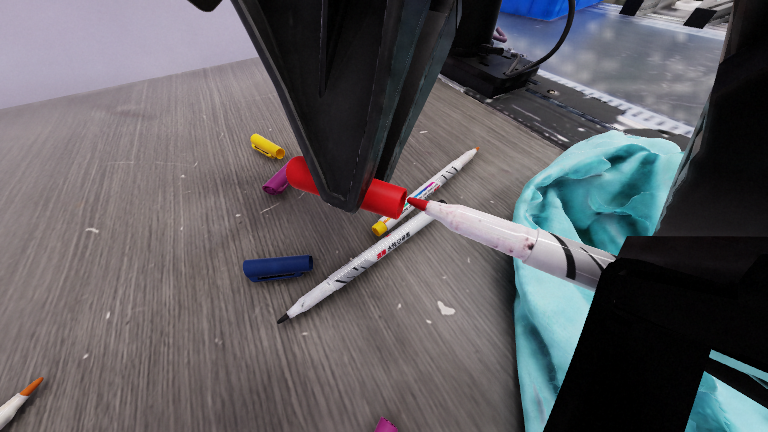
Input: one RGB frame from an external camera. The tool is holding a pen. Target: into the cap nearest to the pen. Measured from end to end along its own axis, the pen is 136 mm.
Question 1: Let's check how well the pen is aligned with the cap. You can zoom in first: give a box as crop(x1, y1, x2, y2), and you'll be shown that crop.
crop(370, 130, 490, 250)
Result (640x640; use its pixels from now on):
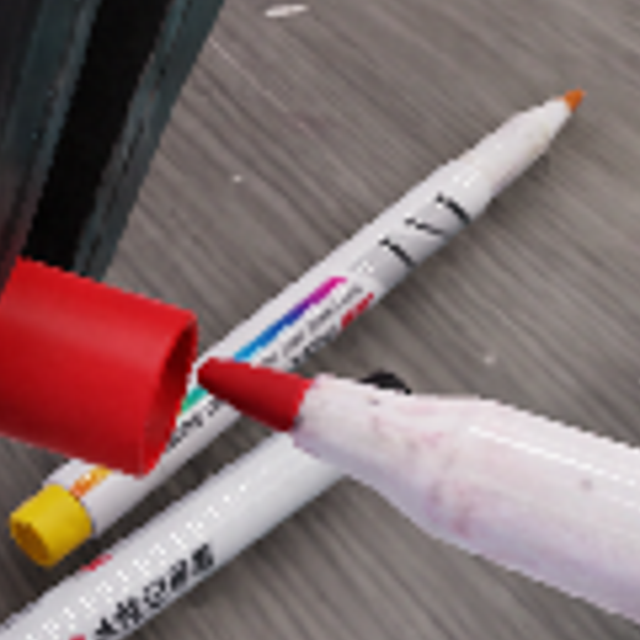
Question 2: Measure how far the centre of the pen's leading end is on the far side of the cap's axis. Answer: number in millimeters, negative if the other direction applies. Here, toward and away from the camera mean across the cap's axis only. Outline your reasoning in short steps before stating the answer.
Leading end at (198, 369), cap at (170, 397)
Gap along the axis ≈ 1.4 mm
Pushed straight in, it lands at (176, 362)
Its miss has a component of 4.1 px closer to the camera
Scale that way ≈ 3.04 px/mm
Offset = 4.1 / 3.04 = 1.3 mm
Answer: -1.3
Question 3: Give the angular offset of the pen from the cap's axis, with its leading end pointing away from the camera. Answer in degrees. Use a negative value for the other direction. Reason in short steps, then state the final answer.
If it were straight, the pen would be seen about 80° from end-on
It's seen about 72° from end-on
Its tail end leans 80 - 72 = 8° closer to the camera, so its leading end points farther from the camera
Answer: 8
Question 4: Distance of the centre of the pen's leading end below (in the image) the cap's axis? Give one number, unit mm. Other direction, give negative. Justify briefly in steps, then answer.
Leading end at (198, 369), cap at (170, 397)
Gap along the axis ≈ 1.4 mm
Pushed straight in, it lands at (176, 362)
Its miss has a component of 35.5 px up in the image
Scale that way ≈ 16.49 px/mm
Offset = 35.5 / 16.49 = 2.2 mm
Answer: -2.2
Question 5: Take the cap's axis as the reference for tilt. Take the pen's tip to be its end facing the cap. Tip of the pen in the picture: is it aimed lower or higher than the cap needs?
higher
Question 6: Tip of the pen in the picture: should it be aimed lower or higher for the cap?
lower
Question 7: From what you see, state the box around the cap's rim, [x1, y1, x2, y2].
[143, 326, 195, 468]
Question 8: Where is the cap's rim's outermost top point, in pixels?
(192, 326)
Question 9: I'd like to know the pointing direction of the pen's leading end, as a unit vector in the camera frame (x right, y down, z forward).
[-0.86, -0.36, 0.37]
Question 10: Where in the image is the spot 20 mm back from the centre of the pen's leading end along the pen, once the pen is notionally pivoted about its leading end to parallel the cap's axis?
(535, 473)
